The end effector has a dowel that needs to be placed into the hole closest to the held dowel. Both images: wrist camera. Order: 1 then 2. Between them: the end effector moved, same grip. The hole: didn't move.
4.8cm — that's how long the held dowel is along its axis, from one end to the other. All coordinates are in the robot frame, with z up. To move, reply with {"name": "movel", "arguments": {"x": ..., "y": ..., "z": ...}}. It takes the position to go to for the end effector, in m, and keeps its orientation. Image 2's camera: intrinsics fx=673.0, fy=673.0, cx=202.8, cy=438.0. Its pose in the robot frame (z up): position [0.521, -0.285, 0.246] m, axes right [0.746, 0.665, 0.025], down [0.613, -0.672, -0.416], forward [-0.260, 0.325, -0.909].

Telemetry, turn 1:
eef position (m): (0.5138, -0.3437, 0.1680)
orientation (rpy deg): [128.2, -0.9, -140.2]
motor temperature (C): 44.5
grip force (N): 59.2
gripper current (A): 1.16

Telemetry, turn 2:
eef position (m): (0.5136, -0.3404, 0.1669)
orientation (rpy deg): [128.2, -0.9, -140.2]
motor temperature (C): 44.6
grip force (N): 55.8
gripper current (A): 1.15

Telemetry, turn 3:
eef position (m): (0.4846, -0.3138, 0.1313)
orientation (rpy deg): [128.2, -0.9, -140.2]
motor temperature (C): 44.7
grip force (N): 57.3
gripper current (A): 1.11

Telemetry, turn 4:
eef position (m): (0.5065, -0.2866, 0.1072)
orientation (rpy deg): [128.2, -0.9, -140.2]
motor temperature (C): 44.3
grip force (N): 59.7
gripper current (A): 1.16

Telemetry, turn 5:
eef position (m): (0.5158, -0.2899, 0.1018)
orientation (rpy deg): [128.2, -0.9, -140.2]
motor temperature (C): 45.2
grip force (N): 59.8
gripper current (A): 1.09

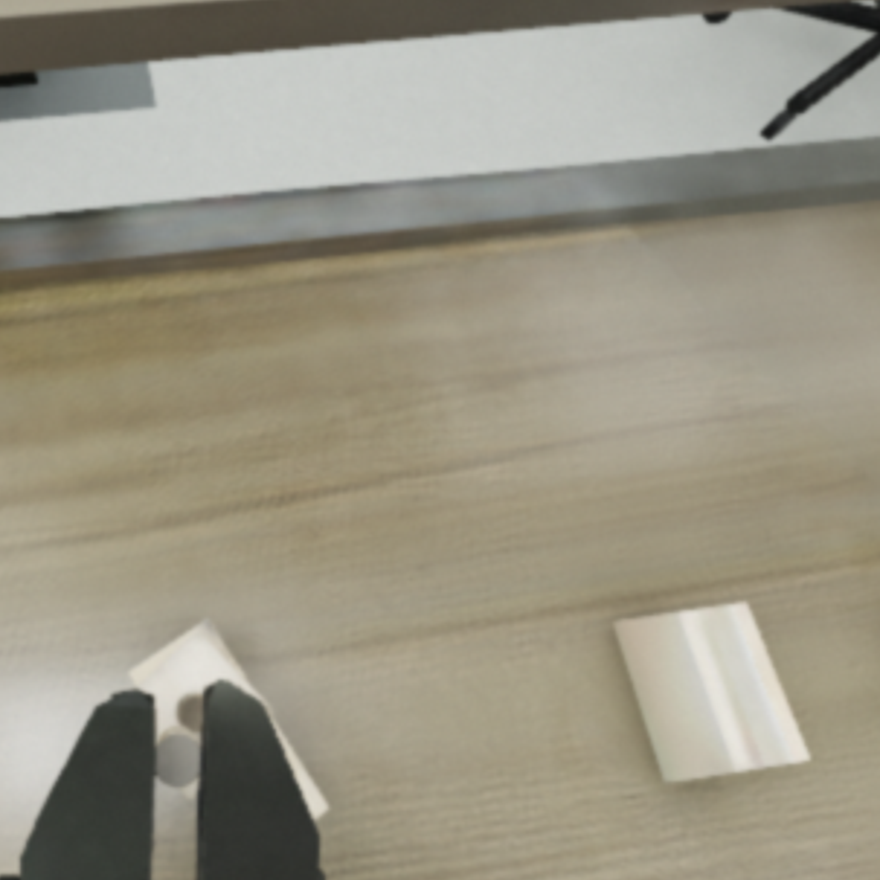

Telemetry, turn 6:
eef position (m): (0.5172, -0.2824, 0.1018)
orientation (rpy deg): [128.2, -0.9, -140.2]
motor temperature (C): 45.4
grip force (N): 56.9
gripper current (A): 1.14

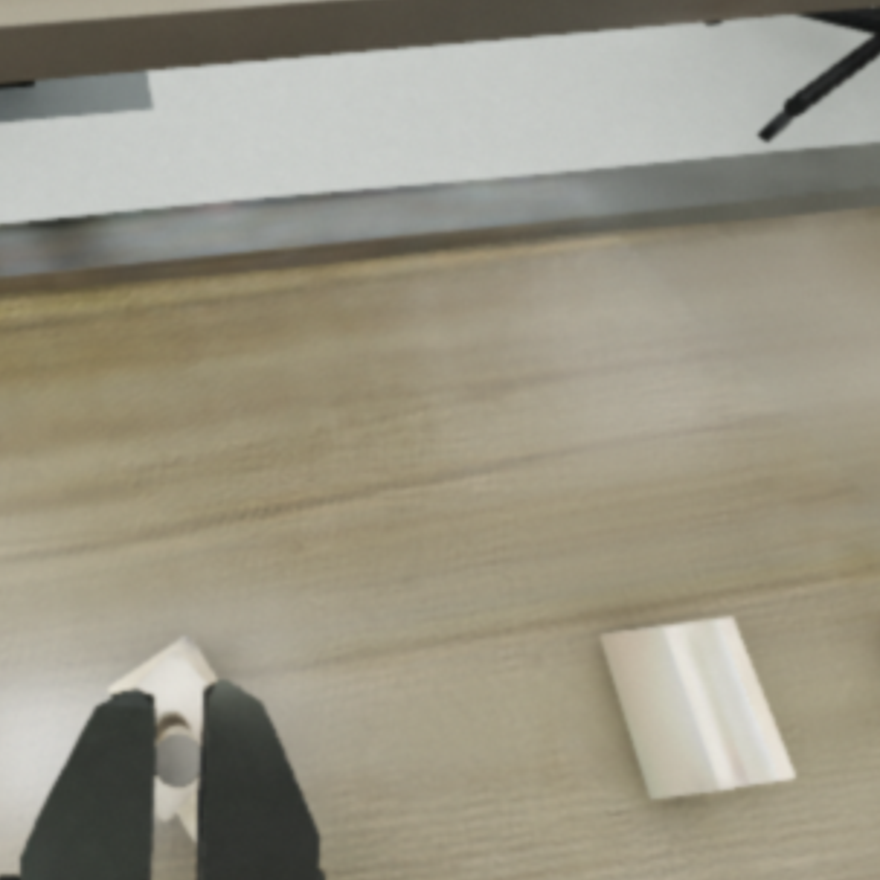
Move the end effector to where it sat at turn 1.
{"name": "movel", "arguments": {"x": 0.5138, "y": -0.3437, "z": 0.1680}}

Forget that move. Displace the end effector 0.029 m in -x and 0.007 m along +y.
{"name": "movel", "arguments": {"x": 0.4882, "y": -0.2754, "z": 0.1018}}
